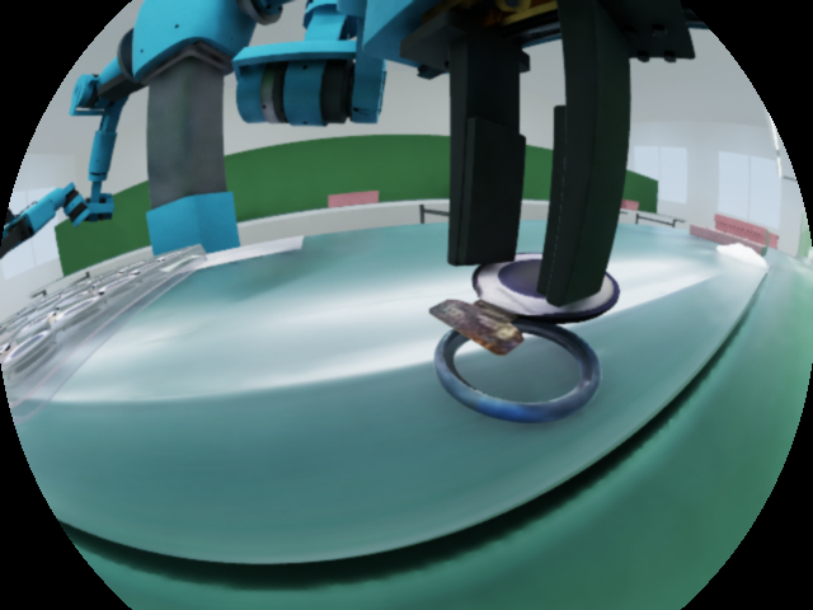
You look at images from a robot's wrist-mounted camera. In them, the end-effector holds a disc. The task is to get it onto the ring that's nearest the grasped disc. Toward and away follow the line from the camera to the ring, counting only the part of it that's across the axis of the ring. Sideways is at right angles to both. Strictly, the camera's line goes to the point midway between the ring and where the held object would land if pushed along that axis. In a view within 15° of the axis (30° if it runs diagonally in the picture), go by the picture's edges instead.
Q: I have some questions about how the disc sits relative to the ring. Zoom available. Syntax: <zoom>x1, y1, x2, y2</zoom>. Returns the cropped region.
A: <zoom>310, 120, 650, 460</zoom>
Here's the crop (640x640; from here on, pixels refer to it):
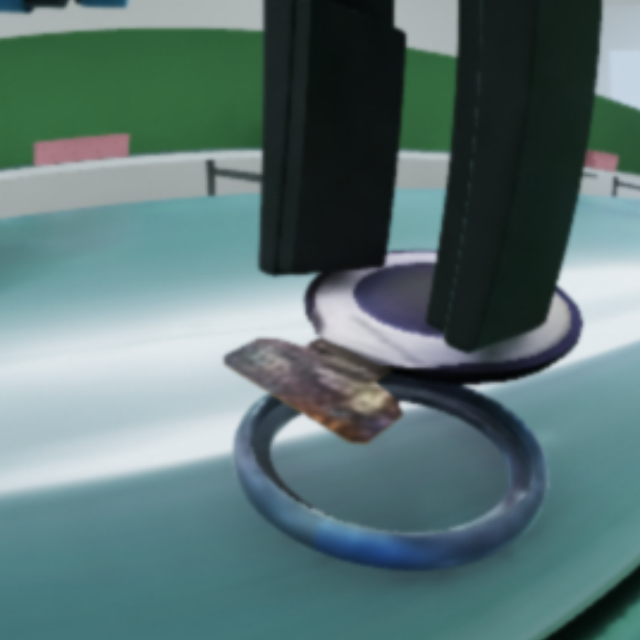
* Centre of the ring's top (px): [395, 433]
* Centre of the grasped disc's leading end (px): [418, 326]
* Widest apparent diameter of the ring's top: 316 px
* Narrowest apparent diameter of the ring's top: 175 px
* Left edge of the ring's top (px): [242, 409]
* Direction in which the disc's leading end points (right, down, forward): [0.14, 0.87, 0.47]
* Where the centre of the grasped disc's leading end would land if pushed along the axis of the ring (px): [405, 421]

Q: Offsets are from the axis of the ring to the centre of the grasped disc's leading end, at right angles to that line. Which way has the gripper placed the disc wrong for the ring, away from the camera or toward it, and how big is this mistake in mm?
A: Away from the camera, 4.0 mm.

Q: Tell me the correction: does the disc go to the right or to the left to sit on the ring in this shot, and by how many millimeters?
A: To the left, 1.3 millimeters

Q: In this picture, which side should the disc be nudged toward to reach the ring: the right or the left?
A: It should be nudged toward the left.

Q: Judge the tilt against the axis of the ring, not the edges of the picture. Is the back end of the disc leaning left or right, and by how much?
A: Left, 2.0°

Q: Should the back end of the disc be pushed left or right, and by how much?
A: Right, 2.0°

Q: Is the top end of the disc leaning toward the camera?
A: Yes
